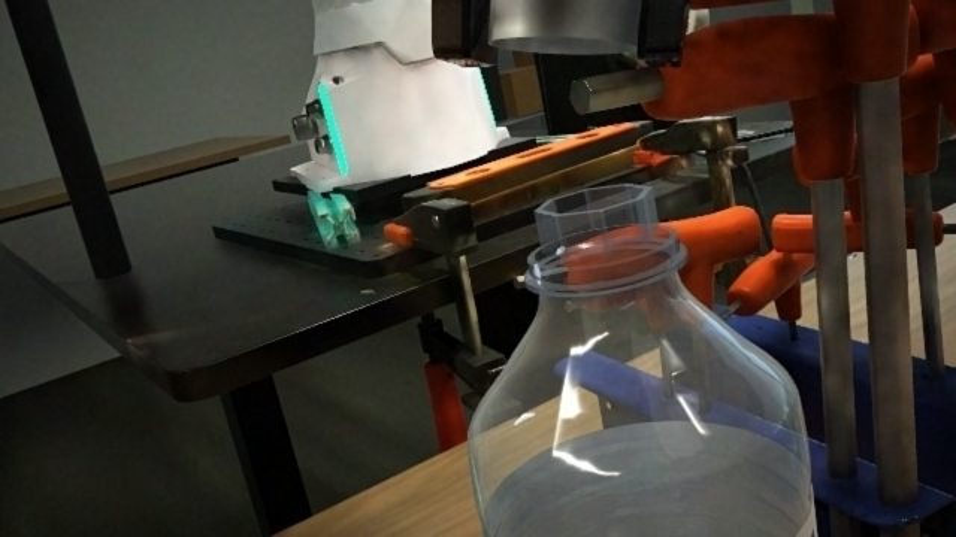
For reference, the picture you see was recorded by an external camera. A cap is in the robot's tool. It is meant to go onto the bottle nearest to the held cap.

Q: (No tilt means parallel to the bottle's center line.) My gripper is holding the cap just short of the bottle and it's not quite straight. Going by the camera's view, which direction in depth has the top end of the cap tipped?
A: Away from the camera

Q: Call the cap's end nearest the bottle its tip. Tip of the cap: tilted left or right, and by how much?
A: Left by 13°

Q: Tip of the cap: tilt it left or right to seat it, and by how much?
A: Right by 13°
